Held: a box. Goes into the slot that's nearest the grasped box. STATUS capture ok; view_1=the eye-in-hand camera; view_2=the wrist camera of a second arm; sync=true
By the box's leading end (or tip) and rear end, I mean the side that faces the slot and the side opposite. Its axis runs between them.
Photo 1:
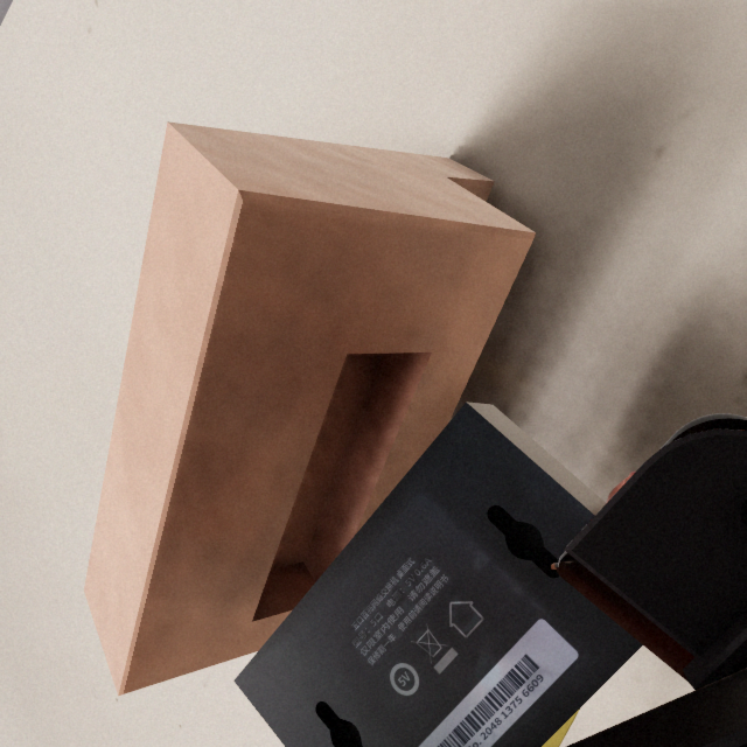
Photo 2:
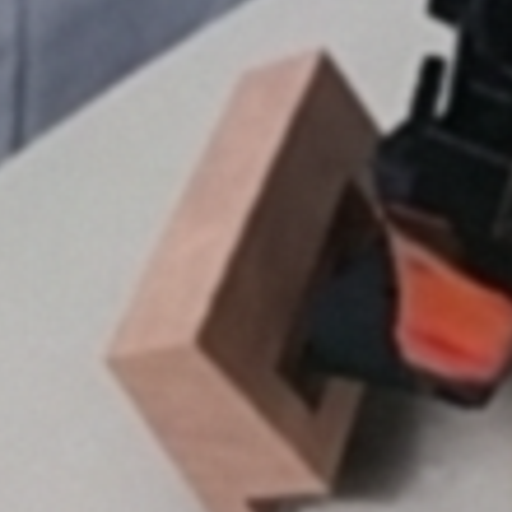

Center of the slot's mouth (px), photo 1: [335, 496]
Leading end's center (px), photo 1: [364, 540]
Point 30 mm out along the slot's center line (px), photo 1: [403, 590]
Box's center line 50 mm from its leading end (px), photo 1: [535, 720]
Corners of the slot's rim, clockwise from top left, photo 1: [347, 354], [431, 352], [327, 600], [251, 621]
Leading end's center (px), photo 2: [374, 274]
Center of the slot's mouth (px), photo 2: [333, 289]
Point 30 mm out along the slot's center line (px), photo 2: [415, 274]
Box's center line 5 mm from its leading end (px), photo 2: [389, 277]
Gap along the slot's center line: 16 mm
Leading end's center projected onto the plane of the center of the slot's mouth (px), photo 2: [331, 283]
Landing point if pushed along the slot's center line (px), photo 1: [330, 493]
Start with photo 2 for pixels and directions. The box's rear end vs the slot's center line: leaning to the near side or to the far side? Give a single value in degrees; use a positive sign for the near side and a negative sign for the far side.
-6
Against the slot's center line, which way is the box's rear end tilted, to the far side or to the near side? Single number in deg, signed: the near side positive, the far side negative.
-6
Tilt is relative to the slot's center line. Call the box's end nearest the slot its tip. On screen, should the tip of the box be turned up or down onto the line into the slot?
down
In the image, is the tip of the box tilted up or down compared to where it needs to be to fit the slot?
up
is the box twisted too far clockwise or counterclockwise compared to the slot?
clockwise
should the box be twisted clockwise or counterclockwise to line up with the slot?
counterclockwise
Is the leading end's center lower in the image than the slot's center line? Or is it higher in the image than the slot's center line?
Higher
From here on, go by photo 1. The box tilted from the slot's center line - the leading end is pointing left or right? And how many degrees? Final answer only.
Left, 8 degrees
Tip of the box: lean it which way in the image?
Right
